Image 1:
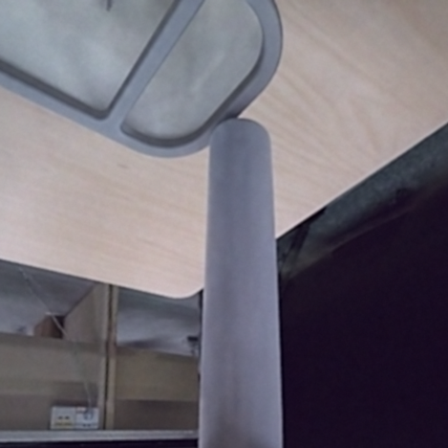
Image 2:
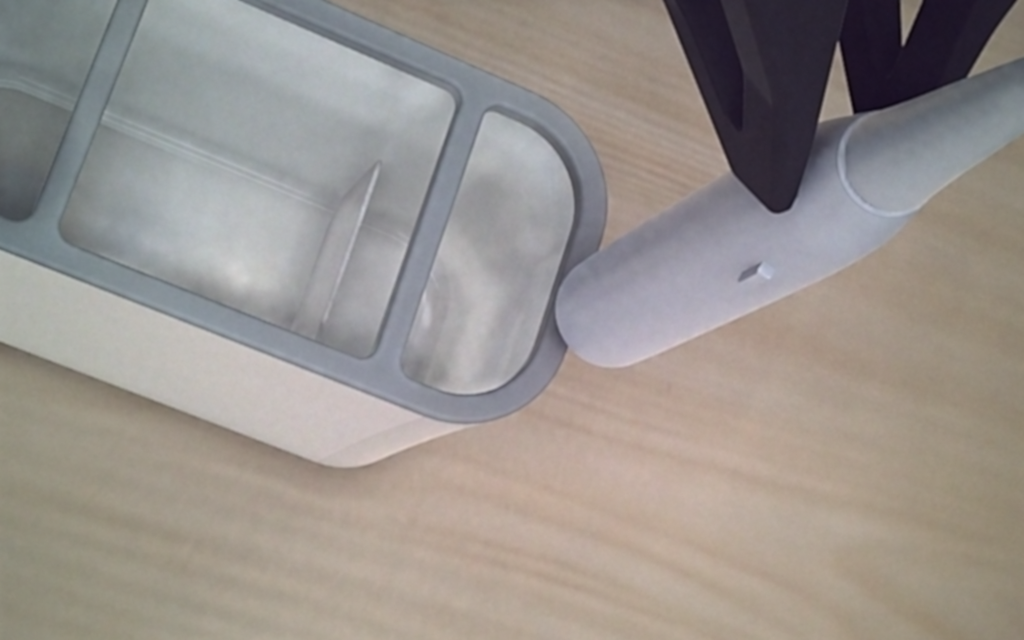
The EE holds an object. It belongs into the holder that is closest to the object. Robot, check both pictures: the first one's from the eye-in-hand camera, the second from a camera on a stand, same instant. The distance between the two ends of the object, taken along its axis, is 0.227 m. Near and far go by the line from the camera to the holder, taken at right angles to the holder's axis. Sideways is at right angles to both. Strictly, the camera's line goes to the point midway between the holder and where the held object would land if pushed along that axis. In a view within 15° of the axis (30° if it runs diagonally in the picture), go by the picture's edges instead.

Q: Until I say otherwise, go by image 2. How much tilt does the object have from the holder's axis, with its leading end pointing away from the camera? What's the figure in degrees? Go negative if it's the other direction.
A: 5

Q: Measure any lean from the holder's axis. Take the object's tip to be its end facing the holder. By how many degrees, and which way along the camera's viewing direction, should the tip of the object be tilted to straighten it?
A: 5° toward the camera

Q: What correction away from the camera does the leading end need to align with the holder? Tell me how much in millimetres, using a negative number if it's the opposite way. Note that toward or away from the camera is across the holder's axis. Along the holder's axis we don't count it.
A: -13

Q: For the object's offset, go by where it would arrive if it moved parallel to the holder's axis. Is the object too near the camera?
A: No

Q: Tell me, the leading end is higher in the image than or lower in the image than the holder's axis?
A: Lower

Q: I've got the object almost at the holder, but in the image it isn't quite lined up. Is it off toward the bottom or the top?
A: bottom
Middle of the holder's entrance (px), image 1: (194, 90)
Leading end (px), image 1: (240, 141)
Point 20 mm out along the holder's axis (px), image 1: (197, 132)
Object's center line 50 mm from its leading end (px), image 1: (240, 249)
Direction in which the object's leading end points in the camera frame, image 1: [0.00, -0.92, 0.38]
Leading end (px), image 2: (607, 312)
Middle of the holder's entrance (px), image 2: (503, 257)
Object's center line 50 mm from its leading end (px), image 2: (683, 273)
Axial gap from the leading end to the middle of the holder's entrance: 5 mm
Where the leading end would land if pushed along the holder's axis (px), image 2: (598, 317)
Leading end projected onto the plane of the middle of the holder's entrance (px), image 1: (239, 131)
